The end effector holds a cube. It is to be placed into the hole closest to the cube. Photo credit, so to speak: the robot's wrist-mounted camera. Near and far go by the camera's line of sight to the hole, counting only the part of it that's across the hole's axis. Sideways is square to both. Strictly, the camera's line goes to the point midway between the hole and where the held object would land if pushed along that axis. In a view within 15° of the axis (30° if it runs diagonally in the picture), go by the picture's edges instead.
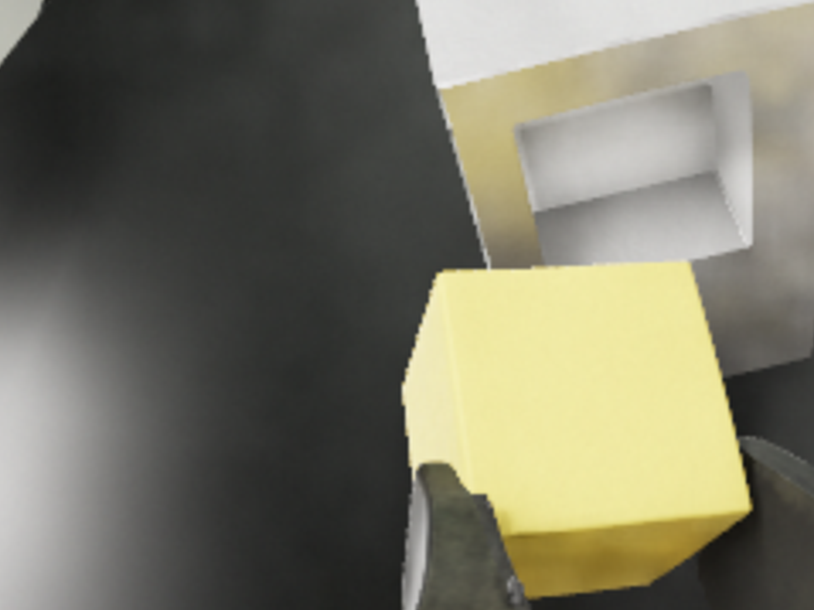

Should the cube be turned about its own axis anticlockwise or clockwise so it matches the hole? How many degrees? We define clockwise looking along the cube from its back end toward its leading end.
Anticlockwise, 20 degrees
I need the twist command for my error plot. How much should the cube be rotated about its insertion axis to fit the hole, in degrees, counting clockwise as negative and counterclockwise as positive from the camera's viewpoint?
20°
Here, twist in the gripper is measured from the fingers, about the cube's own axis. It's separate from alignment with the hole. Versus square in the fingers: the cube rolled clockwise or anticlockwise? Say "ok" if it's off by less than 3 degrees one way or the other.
ok
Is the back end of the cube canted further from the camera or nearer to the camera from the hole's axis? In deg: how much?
Further, 15 degrees
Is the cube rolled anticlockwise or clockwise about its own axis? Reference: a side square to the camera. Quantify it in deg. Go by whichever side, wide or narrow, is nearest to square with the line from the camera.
Clockwise, 20 degrees
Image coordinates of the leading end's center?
[537, 326]
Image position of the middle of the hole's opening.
[644, 188]
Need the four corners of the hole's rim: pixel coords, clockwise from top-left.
[511, 123], [748, 68], [753, 245], [548, 292]
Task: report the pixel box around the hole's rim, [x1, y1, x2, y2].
[511, 68, 753, 292]
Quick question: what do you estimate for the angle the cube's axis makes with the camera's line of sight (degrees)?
65 degrees
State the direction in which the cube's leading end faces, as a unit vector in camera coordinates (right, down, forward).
[-0.03, -0.88, 0.48]
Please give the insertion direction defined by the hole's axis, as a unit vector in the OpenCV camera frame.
[0.08, -0.73, 0.68]
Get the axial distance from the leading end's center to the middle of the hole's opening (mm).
25.6 mm
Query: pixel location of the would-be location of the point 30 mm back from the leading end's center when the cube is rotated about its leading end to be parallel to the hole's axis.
[571, 511]
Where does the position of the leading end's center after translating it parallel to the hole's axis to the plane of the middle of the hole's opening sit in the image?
[510, 205]
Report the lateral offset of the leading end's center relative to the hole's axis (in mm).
22.0 mm
